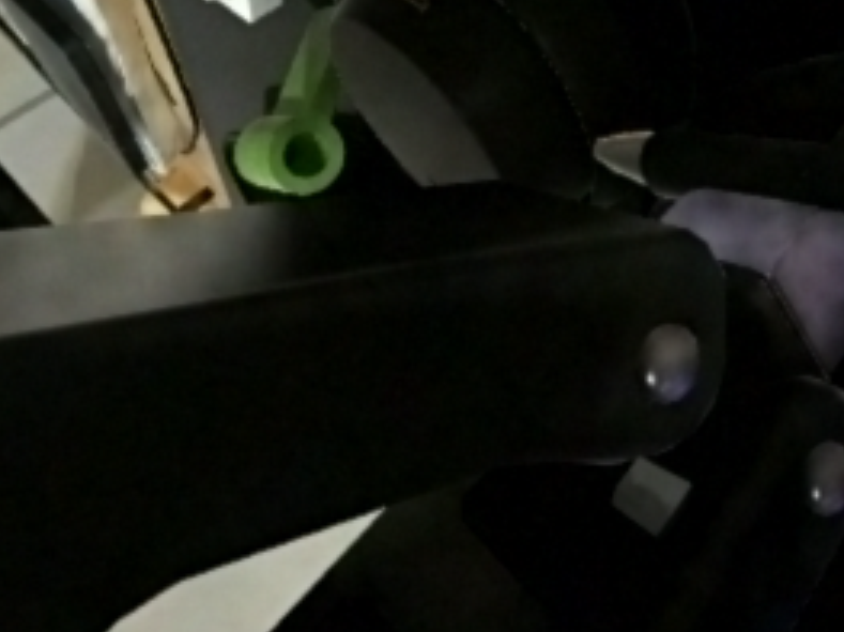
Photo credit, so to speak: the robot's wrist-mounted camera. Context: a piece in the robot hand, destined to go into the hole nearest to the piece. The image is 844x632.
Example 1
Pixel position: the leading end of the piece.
(601, 149)
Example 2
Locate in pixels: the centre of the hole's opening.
(306, 154)
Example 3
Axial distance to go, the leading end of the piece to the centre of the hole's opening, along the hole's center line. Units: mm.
Can't tell exactly at this size: roughly 129 to 159 mm. A closer look would settle it.
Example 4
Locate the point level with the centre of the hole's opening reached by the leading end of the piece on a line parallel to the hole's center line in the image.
(310, 134)
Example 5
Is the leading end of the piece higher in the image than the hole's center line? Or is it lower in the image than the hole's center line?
higher
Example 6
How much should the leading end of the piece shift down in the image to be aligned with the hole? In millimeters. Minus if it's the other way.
6.5
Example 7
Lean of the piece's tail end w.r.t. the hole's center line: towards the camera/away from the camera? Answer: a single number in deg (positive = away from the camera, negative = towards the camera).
-1
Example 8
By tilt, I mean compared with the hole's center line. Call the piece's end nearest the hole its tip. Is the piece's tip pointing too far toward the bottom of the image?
No
